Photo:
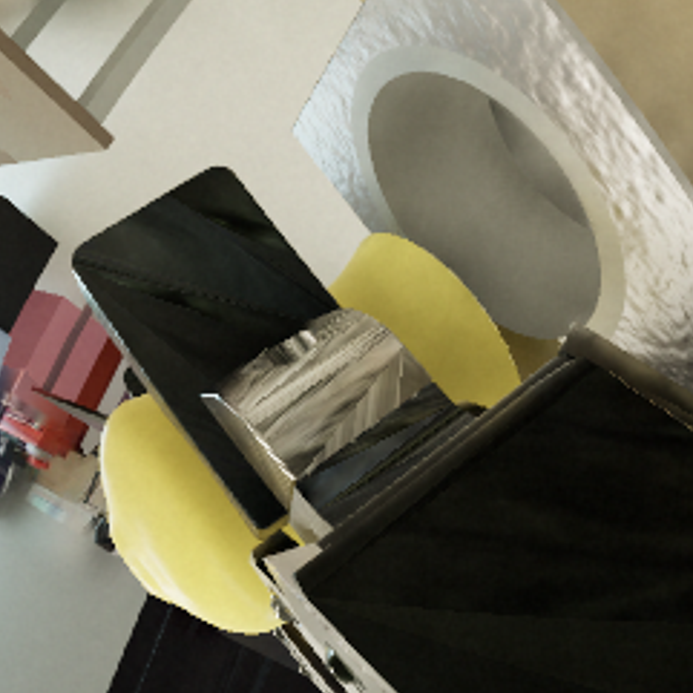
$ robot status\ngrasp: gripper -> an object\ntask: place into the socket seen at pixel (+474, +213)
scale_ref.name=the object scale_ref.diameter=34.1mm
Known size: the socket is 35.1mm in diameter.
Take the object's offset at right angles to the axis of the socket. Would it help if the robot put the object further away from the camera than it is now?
No

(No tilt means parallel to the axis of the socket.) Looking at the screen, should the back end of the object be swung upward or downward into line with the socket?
downward

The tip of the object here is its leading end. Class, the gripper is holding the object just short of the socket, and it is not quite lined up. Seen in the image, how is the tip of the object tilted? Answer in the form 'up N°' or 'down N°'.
down 4°

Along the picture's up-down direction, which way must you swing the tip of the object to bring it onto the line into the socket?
Upward

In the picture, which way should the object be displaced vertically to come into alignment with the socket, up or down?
Up

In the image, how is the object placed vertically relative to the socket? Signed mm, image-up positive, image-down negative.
-9.4 mm

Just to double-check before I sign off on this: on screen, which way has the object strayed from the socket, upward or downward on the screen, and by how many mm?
Downward, 9.4 mm
